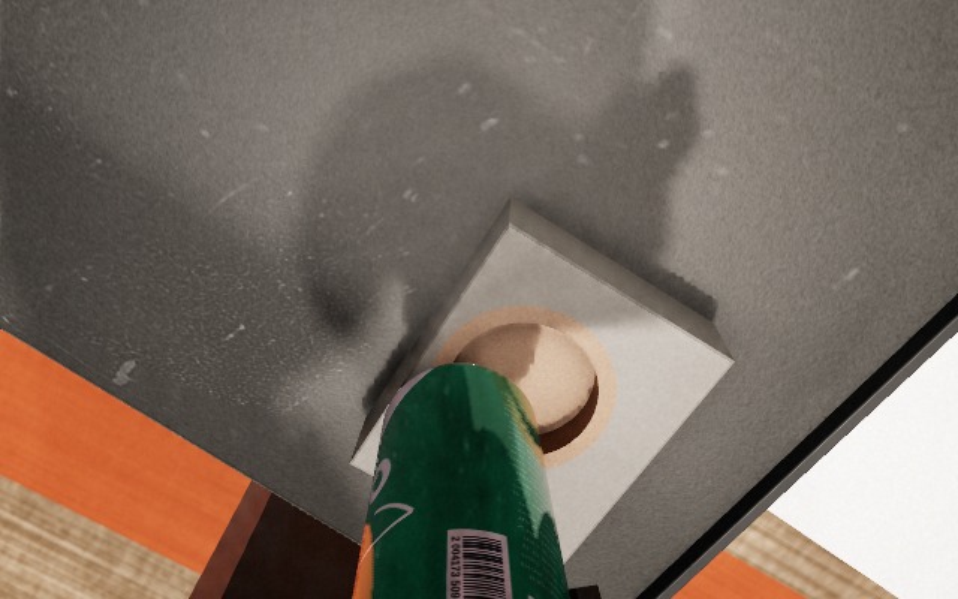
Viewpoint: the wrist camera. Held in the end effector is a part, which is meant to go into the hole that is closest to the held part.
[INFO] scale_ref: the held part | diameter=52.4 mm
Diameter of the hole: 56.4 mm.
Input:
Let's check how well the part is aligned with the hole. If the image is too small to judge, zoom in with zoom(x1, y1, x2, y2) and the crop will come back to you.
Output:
zoom(210, 89, 720, 599)
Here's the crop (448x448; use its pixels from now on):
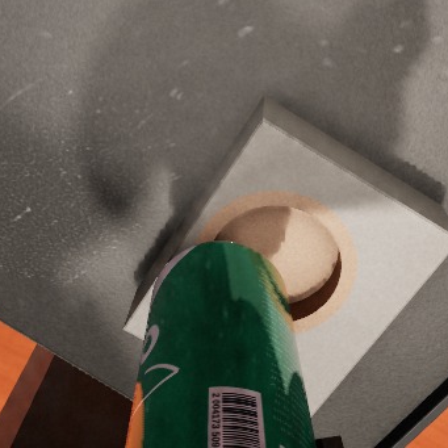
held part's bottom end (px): (219, 292)
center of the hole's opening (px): (274, 266)
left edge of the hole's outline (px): (208, 262)
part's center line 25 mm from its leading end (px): (220, 327)
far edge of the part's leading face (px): (217, 343)
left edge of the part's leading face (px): (160, 291)
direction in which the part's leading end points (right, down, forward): [-0.03, -0.35, 0.93]
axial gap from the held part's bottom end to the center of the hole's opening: 22 mm
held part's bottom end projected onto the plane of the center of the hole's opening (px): (223, 265)
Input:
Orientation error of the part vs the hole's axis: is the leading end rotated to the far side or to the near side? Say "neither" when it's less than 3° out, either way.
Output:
neither
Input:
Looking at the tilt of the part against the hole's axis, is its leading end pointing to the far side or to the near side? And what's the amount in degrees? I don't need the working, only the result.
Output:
1° to the far side
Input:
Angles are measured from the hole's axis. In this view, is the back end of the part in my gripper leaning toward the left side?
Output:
No
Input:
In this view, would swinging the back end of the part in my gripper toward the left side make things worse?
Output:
No
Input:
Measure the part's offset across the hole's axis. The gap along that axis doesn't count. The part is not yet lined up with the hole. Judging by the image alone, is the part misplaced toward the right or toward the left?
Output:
Toward the left
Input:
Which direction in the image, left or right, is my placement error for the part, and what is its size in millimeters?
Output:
Left, 22 mm
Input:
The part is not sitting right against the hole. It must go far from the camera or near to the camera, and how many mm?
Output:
Near to the camera, by 1 mm.
